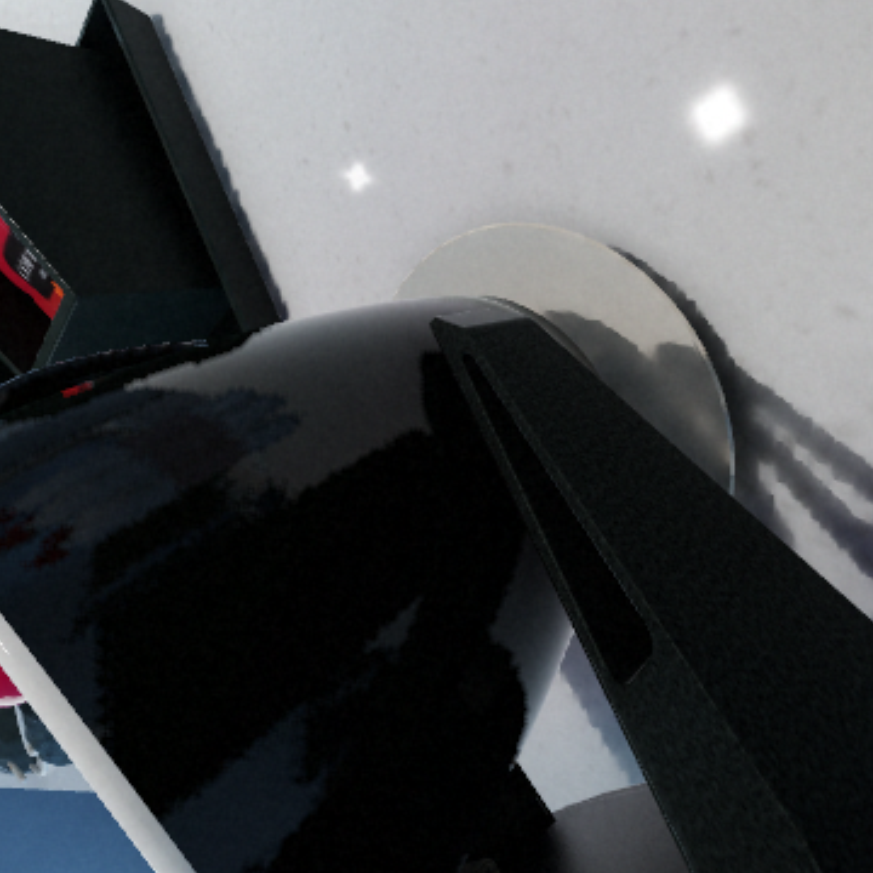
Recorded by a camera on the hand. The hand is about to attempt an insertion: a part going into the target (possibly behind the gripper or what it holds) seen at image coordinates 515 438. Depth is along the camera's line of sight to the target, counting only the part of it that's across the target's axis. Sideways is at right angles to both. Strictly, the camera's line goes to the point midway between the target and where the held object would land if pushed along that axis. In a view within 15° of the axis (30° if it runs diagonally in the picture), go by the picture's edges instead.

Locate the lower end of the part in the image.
(504, 416)
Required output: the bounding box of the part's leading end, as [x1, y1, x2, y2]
[409, 295, 622, 522]
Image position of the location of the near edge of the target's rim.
(690, 352)
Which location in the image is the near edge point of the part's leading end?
(597, 370)
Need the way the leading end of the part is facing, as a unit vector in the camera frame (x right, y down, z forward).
[0.54, -0.40, 0.74]
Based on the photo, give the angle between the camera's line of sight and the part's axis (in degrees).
48
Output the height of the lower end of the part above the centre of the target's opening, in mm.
13
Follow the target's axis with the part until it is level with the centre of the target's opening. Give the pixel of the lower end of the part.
(531, 403)
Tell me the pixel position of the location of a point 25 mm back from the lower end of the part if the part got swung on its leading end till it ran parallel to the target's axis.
(438, 447)
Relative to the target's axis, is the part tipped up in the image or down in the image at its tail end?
Down
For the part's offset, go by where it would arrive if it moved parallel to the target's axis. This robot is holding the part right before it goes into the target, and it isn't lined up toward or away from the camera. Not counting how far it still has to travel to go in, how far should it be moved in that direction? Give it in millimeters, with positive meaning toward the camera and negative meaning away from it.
-11 mm
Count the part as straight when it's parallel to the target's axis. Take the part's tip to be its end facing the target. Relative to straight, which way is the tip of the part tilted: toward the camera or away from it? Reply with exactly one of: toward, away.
toward
